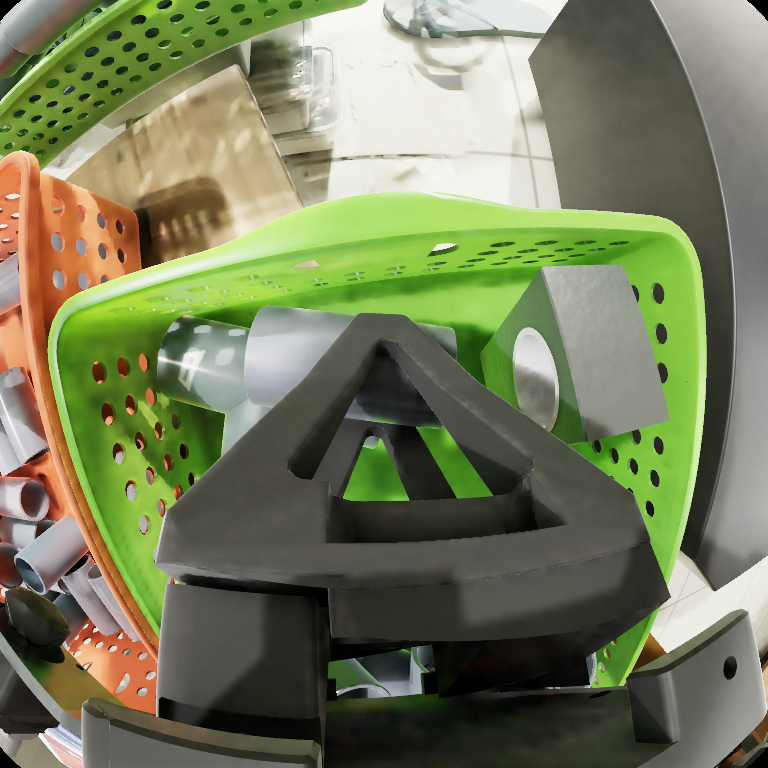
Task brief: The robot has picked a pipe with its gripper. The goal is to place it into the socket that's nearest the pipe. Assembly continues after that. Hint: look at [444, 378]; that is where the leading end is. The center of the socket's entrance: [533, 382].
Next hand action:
Tilt the pipe's rear end 15 degrees down in the image, pivoting on its leading end. Move the pipe 5.3 mm down in the image and 5.3 mm away from the camera. Then guide it straight in.
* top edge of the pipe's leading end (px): [449, 328]
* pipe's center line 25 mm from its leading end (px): [361, 367]
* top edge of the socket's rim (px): [525, 335]
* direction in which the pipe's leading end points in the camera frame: [0.99, 0.13, 0.03]
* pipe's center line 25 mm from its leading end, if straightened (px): [361, 390]
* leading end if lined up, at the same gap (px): [443, 395]
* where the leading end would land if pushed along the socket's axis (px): [537, 365]
